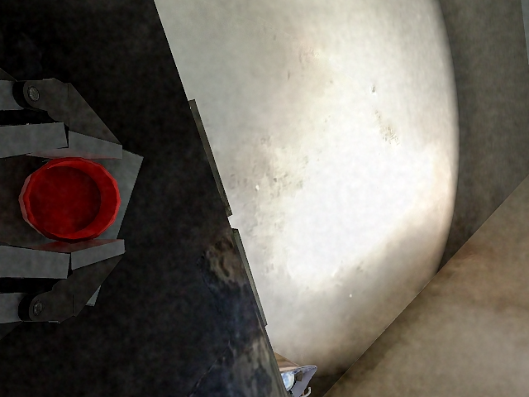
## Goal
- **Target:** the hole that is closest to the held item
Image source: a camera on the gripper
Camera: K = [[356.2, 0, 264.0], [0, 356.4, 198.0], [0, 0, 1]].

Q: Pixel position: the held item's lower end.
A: (64, 200)
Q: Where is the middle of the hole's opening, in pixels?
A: (67, 194)
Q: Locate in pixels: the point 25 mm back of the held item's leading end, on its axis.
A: (74, 200)
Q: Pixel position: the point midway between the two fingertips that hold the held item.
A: (95, 199)
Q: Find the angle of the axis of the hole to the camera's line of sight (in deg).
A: 9°
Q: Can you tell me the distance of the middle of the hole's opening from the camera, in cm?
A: 19.6 cm
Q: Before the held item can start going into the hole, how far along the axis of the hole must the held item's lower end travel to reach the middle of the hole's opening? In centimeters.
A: Can't tell exactly from nearly end-on: roughly 0 to 1.7 cm. A side view would settle it.
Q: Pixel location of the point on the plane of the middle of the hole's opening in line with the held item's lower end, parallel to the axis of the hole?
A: (63, 200)
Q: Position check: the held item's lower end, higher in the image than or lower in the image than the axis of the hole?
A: lower
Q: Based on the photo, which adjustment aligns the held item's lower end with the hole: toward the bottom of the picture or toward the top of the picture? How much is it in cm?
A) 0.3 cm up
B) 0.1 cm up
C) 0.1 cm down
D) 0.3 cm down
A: A
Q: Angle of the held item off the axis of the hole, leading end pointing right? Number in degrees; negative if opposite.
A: 0
